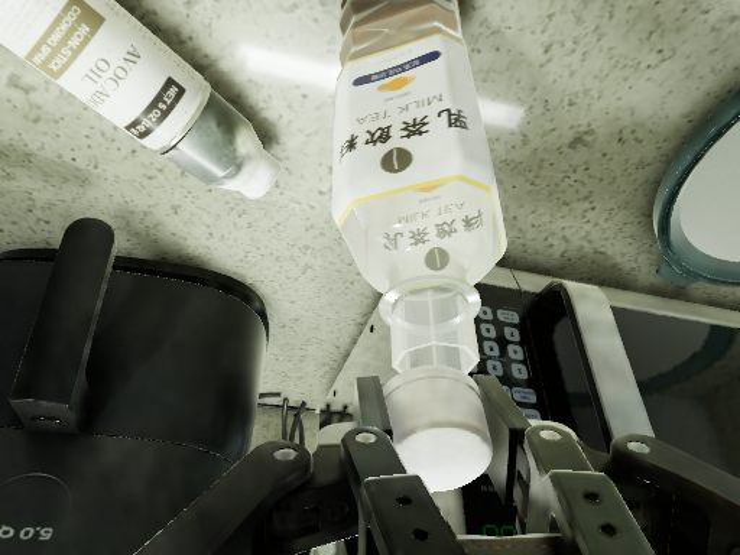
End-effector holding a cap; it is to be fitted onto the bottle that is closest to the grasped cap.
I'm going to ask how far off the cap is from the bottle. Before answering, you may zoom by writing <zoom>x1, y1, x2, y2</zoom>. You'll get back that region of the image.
<zoom>320, 300, 560, 540</zoom>
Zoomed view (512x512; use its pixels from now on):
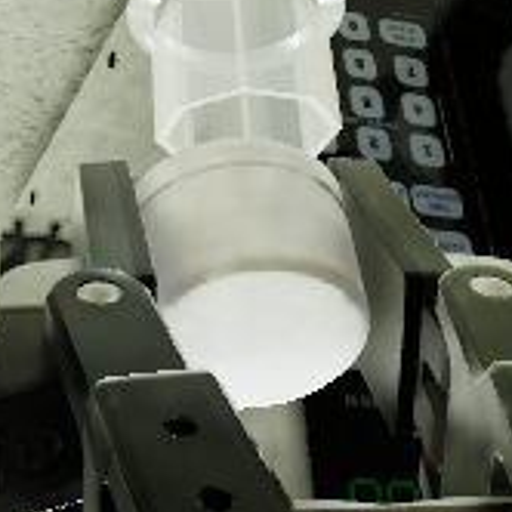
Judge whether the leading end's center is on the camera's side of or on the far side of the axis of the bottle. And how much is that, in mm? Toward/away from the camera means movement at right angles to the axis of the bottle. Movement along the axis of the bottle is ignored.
far side, 7.9 mm
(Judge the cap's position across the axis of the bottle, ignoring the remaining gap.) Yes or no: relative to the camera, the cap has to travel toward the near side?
Yes
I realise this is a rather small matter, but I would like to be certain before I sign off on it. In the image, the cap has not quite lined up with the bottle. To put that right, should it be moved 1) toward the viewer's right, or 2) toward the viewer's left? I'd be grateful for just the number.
1
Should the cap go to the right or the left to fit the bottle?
It should go to the right.
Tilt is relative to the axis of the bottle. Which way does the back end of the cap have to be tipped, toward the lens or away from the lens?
Away from the lens
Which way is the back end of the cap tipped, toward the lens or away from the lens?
Toward the lens
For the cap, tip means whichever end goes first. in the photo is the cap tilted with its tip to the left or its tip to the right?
left
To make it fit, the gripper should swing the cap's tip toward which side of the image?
Right
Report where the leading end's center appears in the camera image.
(231, 212)
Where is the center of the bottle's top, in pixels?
(247, 134)
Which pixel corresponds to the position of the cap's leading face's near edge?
(221, 136)
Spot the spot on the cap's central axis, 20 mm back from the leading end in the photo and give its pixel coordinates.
(252, 331)
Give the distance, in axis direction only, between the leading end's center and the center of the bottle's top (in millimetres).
8.2 mm
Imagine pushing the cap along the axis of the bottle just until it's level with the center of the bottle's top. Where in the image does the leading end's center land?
(227, 161)
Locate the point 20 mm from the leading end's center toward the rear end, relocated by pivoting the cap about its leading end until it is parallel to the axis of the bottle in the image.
(243, 351)
